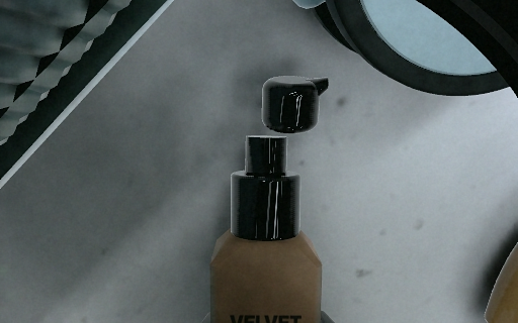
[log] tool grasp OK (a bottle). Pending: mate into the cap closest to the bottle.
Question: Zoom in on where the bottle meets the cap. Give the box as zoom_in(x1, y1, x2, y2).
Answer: zoom_in(190, 90, 380, 280)
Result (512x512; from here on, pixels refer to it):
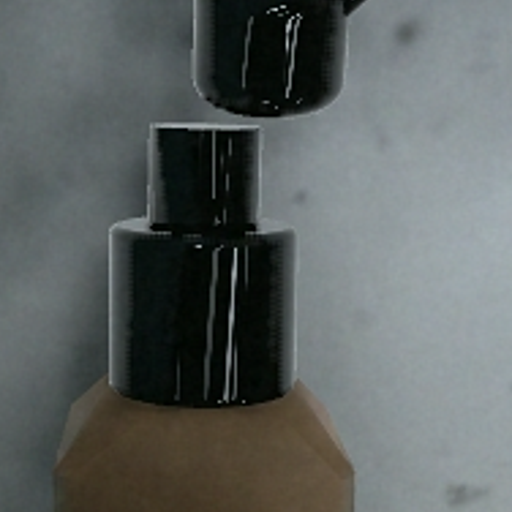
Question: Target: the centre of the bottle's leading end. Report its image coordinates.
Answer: [205, 125]
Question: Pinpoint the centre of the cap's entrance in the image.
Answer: [267, 101]
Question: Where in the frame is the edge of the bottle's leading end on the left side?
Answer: [149, 125]
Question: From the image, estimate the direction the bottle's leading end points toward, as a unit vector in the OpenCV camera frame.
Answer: [0.01, -1.00, -0.10]
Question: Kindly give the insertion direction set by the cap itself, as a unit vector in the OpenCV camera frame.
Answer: [0.02, -0.94, -0.35]
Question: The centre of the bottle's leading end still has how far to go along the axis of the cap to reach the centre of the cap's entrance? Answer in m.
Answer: 0.0032 m
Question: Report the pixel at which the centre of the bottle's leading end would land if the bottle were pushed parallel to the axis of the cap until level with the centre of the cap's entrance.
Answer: [206, 95]
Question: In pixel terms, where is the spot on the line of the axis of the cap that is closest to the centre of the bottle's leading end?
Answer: [265, 132]
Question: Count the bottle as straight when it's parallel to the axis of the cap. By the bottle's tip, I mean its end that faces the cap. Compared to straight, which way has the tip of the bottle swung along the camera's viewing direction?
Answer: Away from the camera
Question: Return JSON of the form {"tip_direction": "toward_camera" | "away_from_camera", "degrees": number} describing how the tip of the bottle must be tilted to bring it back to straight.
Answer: {"tip_direction": "toward_camera", "degrees": 14.9}
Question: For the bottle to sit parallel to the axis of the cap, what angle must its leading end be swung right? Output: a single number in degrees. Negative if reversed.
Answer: 1.5
